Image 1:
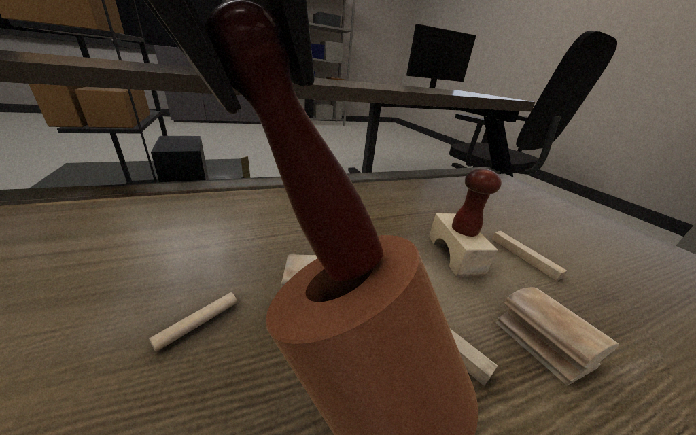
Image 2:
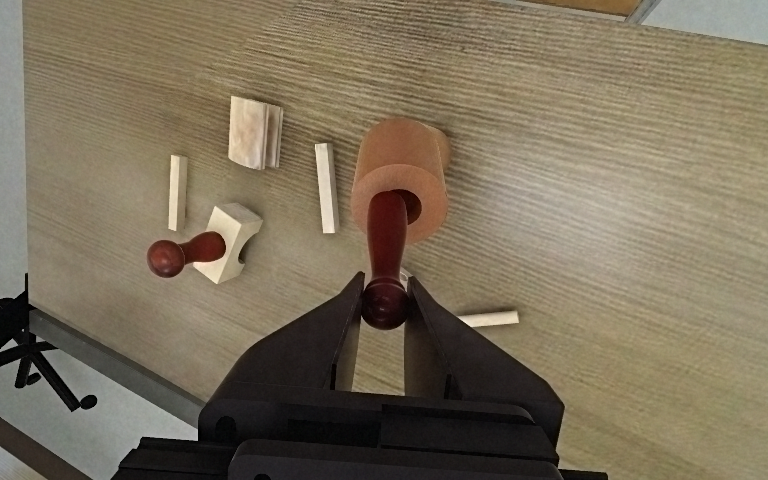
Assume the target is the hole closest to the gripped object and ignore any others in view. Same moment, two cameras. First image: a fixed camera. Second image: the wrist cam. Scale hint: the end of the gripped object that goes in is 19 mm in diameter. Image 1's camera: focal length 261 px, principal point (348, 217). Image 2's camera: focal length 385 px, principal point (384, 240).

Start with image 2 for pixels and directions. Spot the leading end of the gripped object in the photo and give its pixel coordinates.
(387, 205)
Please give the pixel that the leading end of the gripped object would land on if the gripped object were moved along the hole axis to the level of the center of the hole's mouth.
(387, 204)
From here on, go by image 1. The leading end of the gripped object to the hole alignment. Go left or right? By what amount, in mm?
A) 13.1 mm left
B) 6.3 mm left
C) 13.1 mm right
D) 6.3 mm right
B
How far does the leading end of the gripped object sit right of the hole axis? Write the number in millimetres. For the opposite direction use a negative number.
6.3
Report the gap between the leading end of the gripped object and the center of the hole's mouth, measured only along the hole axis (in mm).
1.4
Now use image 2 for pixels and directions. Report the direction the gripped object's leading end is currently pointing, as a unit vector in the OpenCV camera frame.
[0.03, -0.64, 0.77]
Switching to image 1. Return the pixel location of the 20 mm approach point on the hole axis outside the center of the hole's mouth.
(309, 218)
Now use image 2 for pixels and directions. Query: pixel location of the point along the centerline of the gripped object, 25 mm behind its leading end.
(386, 238)
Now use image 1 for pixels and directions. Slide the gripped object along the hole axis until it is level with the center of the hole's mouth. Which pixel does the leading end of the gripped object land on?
(358, 267)
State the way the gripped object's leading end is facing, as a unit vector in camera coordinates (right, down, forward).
[0.42, 0.87, 0.25]
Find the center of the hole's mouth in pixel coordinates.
(339, 276)
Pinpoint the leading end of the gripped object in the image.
(356, 263)
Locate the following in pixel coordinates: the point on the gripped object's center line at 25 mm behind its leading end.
(319, 188)
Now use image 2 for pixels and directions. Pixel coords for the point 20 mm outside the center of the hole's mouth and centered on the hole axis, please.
(398, 233)
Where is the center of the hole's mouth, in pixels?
(398, 208)
